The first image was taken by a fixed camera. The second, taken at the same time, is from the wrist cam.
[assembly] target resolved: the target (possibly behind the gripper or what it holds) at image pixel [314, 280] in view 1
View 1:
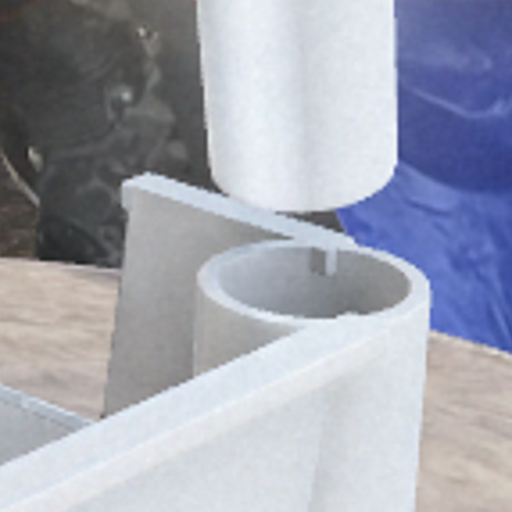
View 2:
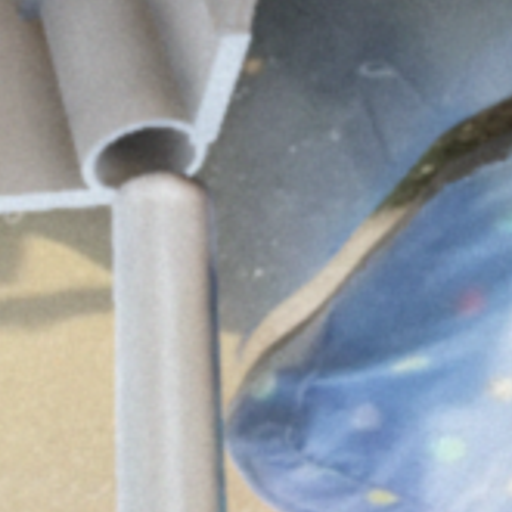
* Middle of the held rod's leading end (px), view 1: (303, 166)
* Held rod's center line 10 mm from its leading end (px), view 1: (297, 44)
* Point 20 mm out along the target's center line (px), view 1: (326, 21)
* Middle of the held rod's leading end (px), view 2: (163, 200)
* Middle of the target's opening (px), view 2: (145, 160)
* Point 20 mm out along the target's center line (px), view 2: (176, 275)
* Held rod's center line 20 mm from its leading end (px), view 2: (166, 322)
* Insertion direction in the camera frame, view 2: [-0.20, -0.88, 0.44]
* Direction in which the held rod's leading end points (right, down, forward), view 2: [0.00, -0.90, 0.43]
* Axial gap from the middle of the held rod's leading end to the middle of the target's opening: 8.6 mm
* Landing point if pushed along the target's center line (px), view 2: (150, 152)
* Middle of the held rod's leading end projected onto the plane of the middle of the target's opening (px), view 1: (298, 272)
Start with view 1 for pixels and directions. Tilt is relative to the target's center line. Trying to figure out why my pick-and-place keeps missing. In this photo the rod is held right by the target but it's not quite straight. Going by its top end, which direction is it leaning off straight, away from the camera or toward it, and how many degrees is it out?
Toward the camera, 11°
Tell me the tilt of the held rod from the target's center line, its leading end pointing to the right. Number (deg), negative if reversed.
5
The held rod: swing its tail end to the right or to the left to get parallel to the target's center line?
Right
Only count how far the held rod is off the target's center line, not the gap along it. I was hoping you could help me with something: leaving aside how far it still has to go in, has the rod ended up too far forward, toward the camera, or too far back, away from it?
back
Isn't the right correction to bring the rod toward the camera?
Yes
